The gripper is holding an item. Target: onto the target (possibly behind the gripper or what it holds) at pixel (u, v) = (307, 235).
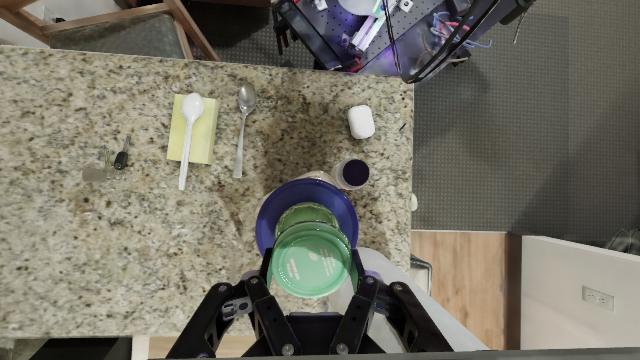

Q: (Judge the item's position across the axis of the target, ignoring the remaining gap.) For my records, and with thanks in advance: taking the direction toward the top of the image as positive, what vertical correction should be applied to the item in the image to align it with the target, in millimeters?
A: +12.1 mm
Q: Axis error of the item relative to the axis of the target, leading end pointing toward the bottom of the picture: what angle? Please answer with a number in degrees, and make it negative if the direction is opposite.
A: -17.7
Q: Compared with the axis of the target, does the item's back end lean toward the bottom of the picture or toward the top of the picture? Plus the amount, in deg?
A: Down, 17.7°
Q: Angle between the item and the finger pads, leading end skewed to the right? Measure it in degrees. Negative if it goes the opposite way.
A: -0.3
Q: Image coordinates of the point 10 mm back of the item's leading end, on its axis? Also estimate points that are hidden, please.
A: (311, 262)
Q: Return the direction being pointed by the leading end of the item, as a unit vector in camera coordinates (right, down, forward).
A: [-0.05, -0.28, 0.96]
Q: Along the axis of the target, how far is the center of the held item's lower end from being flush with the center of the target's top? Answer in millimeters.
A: Hard to tell from nearly end-on: about 23 to 47 mm. A side view would help.
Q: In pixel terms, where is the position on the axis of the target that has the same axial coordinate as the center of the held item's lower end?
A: (308, 242)
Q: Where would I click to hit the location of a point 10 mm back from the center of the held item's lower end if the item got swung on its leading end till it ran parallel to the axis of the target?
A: (312, 259)
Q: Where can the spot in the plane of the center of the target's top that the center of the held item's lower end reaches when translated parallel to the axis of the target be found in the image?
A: (310, 247)
